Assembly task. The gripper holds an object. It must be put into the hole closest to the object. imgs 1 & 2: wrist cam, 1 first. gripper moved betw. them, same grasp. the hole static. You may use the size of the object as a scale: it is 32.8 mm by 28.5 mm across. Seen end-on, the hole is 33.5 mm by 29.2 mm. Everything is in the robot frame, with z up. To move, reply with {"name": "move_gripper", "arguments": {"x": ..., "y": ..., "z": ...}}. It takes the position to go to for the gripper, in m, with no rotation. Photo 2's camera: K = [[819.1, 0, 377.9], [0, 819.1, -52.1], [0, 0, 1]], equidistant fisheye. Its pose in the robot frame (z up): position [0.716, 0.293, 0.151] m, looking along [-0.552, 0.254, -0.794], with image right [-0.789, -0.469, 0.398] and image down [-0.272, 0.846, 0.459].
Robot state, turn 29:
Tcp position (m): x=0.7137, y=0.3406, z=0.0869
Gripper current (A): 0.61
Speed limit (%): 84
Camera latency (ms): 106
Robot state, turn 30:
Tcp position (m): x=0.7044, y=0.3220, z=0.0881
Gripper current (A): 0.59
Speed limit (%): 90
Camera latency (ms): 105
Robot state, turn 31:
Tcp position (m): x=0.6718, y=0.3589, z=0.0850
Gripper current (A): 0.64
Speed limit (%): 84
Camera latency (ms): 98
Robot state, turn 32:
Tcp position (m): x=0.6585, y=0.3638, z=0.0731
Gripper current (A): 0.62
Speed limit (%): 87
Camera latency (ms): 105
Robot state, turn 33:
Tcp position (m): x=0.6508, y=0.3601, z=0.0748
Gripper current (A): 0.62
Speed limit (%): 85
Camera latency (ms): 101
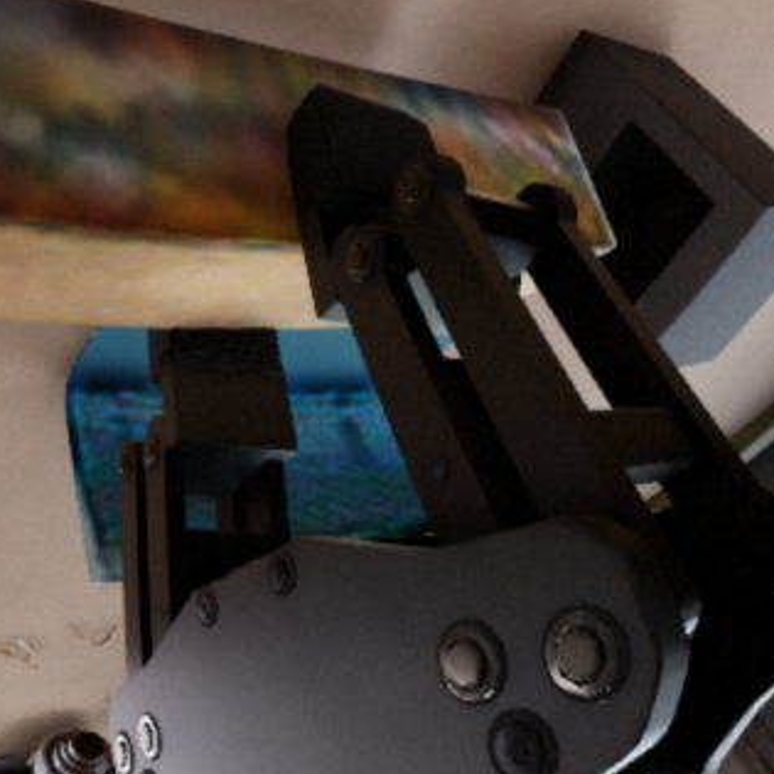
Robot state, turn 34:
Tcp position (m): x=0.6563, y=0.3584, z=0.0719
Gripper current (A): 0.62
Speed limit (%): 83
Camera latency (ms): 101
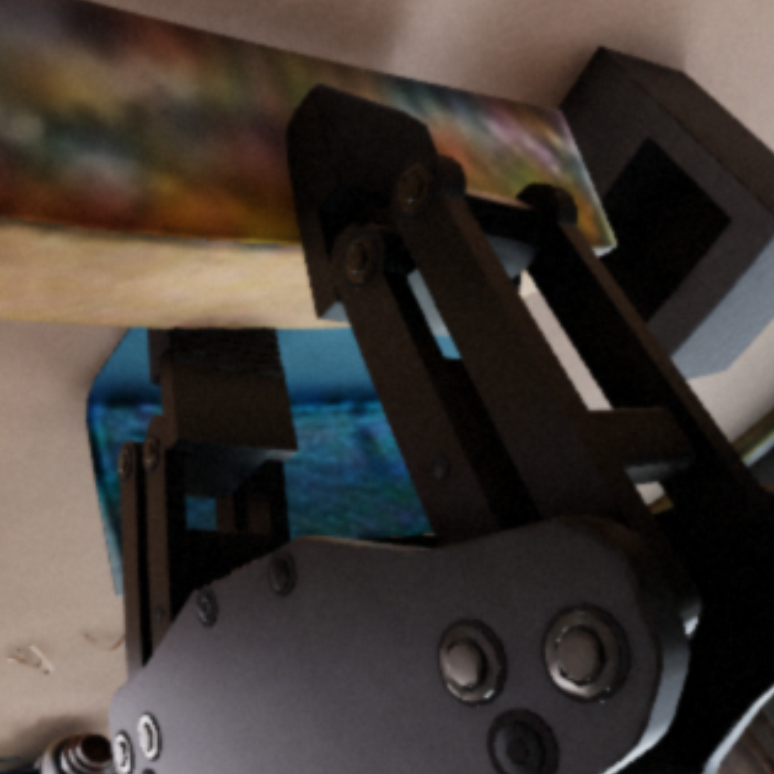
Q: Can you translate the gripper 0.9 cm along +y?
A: {"name": "move_gripper", "arguments": {"x": 0.6563, "y": 0.3674, "z": 0.0719}}

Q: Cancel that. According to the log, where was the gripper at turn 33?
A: x=0.6508, y=0.3601, z=0.0748
